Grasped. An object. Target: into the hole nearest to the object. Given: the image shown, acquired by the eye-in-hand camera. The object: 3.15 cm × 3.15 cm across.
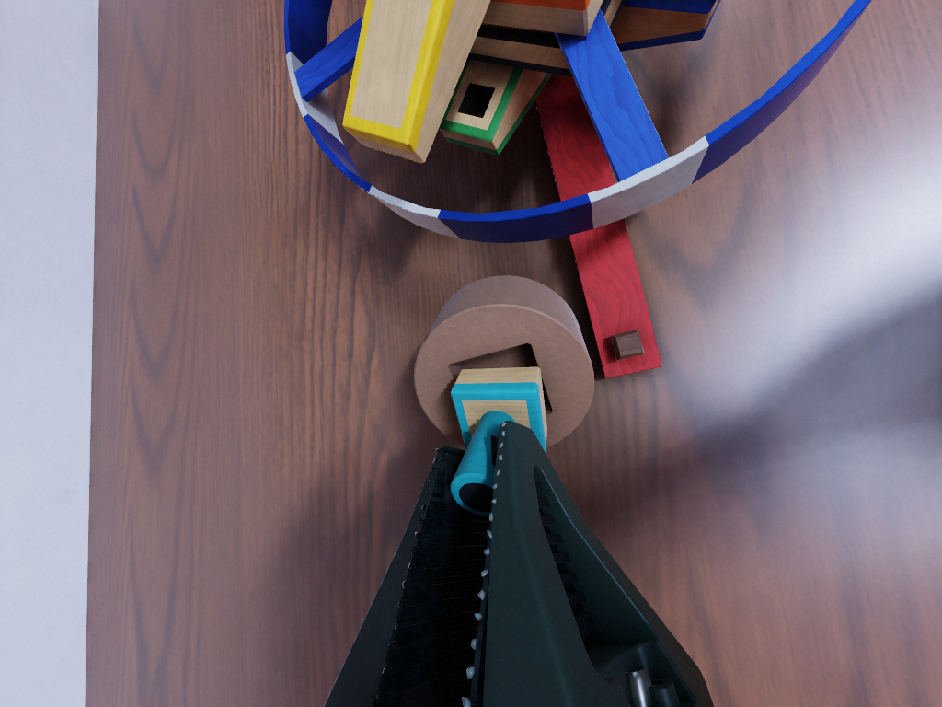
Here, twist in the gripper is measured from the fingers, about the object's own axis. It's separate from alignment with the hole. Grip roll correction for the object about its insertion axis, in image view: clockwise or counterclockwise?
counterclockwise
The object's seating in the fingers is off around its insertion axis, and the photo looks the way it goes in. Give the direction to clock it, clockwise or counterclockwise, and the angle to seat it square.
counterclockwise, 27°
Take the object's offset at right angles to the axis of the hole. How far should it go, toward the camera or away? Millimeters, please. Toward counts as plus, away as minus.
+0.8 mm
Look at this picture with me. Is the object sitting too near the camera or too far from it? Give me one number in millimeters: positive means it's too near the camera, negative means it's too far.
-0.8 mm
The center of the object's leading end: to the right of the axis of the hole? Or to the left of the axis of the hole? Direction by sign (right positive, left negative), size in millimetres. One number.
1.9
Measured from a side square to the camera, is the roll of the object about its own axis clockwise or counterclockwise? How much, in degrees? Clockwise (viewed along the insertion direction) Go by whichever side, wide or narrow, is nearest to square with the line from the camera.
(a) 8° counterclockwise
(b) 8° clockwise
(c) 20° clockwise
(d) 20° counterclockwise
d
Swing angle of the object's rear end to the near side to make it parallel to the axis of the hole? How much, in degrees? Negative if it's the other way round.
4
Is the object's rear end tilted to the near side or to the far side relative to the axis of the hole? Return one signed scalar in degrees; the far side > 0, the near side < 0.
4
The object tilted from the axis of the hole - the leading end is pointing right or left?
right
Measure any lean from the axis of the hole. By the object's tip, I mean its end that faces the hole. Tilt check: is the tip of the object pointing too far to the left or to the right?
right
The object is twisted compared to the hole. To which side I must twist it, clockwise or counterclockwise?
Counterclockwise
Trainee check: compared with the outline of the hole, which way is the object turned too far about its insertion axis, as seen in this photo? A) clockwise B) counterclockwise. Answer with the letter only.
A
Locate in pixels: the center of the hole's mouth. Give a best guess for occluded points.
[501, 389]
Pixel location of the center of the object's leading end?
[505, 399]
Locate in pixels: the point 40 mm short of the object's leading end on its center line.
[484, 478]
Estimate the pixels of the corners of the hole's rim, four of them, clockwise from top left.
[447, 364], [530, 342], [553, 413], [476, 429]
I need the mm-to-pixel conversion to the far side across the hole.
2.0
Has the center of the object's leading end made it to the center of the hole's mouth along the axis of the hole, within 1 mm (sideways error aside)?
no
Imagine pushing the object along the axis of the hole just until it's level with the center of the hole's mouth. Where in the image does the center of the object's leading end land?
[505, 391]
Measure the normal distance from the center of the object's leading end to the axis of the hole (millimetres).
2.1 mm
